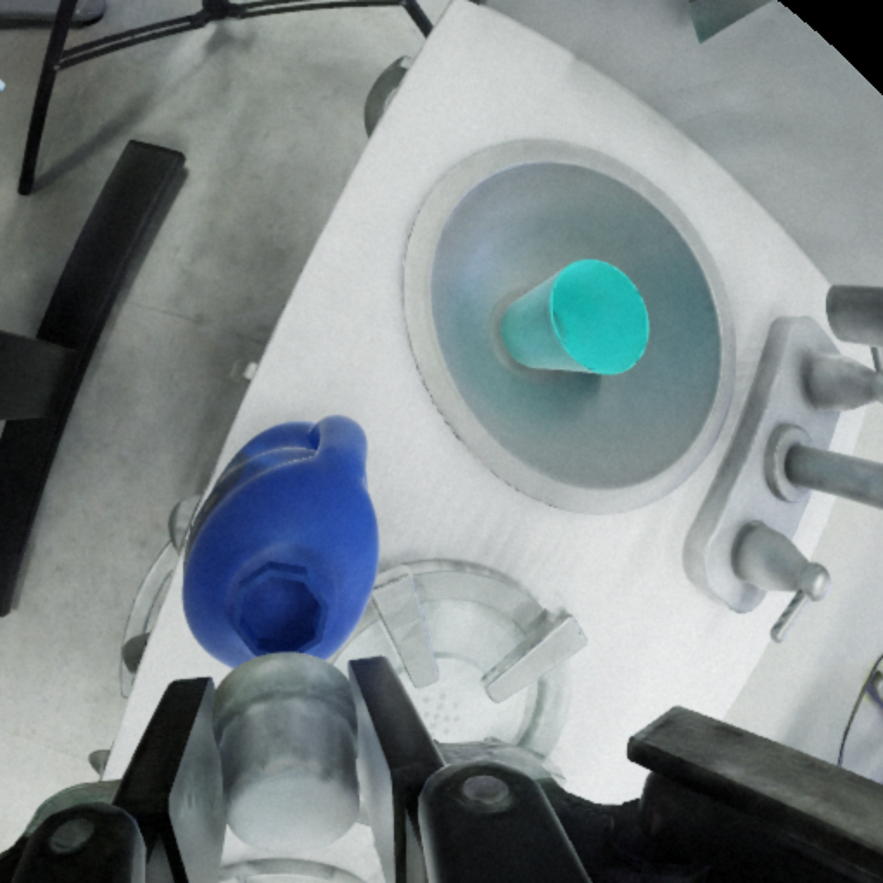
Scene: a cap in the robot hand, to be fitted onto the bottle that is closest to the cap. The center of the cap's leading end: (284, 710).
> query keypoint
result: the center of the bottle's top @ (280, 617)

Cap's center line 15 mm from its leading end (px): (289, 773)
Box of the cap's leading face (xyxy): [210, 649, 356, 761]
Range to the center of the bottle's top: 11.3 cm
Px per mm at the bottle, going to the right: 5.1
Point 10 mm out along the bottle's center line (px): (280, 635)
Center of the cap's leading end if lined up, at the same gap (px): (281, 662)
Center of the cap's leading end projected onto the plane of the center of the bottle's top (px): (282, 657)
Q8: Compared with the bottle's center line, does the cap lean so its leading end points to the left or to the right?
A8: Left
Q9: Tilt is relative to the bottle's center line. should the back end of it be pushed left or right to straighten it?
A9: left
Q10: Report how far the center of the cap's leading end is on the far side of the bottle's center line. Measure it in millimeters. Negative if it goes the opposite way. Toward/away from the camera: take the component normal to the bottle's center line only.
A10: 8.8
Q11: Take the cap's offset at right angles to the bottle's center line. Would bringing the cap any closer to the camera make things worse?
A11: No
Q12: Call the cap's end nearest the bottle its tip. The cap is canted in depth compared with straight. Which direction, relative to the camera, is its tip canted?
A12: Toward the camera
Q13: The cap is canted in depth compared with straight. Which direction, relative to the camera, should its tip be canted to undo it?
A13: Away from the camera
